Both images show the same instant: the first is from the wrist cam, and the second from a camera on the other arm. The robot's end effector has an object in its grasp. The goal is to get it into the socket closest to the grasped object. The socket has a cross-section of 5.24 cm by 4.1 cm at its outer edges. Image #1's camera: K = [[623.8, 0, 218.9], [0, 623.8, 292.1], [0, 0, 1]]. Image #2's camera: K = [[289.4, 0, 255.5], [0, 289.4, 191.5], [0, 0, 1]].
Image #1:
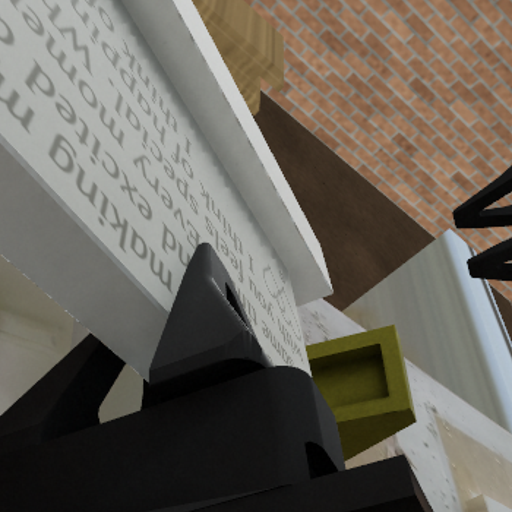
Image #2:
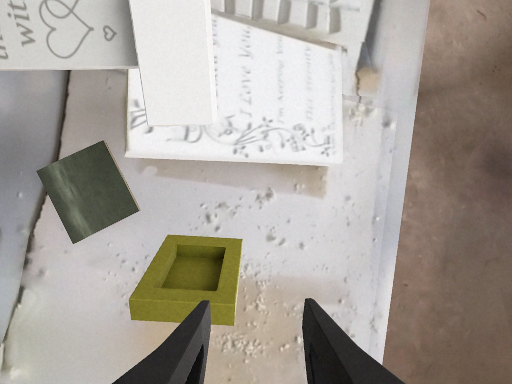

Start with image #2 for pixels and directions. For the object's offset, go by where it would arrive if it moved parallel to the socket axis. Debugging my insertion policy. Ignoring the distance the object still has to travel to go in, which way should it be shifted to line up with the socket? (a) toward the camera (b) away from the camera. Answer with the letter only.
a
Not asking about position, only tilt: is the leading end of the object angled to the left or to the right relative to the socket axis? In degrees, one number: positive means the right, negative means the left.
4
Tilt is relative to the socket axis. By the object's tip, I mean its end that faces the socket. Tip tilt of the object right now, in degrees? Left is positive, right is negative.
-4°
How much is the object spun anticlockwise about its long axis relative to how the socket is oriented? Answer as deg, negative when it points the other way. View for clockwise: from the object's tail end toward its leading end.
6
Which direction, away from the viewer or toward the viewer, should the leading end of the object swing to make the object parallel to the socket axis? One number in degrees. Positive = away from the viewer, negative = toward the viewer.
1
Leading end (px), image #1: (286, 284)
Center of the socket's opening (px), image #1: (344, 377)
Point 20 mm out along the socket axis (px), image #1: (335, 361)
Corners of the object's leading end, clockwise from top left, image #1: (243, 275), (320, 245), (334, 294), (251, 324)
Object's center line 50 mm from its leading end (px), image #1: (249, 226)
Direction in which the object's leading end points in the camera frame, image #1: [0.43, 0.55, 0.72]
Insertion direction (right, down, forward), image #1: [0.42, 0.61, 0.67]
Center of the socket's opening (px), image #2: (193, 265)
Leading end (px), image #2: (186, 120)
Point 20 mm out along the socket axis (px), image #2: (193, 241)
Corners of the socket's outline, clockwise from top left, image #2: (175, 244), (226, 247), (216, 291), (153, 287)
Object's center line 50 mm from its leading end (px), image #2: (177, 26)
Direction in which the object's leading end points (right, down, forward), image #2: [0.02, 0.93, 0.36]
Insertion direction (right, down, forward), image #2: [-0.06, 0.93, 0.36]
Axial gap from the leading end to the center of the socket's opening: 102.6 mm
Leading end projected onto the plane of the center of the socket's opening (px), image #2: (190, 263)
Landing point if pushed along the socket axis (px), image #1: (341, 381)
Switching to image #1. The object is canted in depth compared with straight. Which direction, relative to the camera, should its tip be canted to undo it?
Toward the camera
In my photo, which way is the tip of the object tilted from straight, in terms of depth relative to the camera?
Away from the camera
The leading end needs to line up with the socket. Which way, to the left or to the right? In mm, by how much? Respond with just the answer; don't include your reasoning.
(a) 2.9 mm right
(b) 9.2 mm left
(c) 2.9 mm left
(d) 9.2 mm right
a
